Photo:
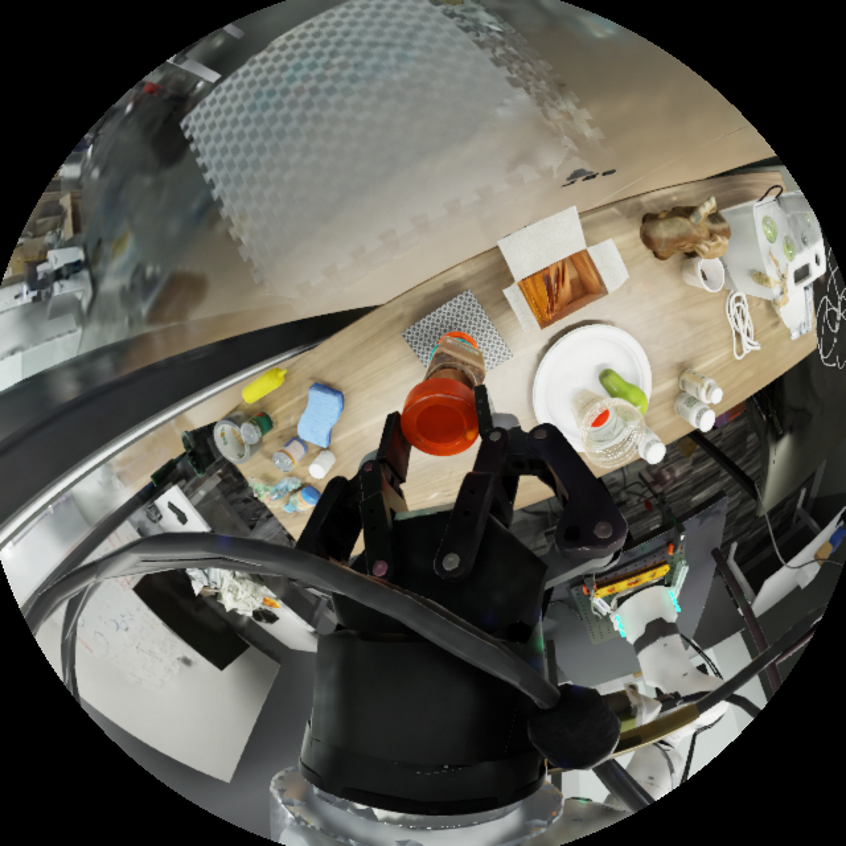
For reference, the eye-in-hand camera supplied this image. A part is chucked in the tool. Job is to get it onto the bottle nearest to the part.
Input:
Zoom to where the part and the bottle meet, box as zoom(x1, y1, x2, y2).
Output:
zoom(350, 330, 500, 480)
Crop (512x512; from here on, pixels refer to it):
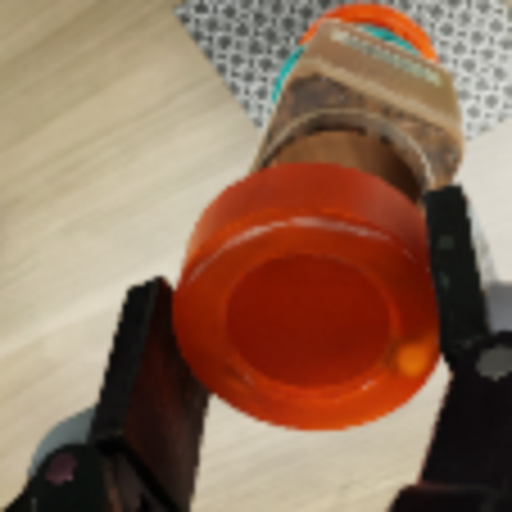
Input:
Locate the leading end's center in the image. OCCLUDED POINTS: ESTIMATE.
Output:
[315, 278]
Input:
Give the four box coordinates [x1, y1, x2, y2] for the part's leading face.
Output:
[185, 161, 445, 381]
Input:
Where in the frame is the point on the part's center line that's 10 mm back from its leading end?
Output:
[310, 311]
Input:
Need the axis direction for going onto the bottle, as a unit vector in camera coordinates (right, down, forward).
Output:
[0.14, -0.41, 0.90]
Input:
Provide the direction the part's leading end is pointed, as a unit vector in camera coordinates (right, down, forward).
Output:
[0.12, -0.56, 0.82]
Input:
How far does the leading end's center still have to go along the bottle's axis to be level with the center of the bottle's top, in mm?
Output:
Unclear at this size: roughly 21 to 43 mm. A closer look would help.
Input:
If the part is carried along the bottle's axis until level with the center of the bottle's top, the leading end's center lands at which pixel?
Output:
[330, 212]
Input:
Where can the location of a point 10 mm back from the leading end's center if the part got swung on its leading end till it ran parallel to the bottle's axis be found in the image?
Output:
[309, 301]
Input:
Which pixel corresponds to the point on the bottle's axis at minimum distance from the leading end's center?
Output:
[328, 279]
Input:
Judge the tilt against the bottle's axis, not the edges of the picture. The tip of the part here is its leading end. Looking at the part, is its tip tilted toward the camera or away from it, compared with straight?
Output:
toward
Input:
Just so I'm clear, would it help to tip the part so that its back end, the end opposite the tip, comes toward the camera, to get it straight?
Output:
Yes
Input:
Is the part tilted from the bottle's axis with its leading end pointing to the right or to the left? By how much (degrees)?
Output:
3.0° left
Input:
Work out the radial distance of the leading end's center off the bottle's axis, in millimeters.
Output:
2
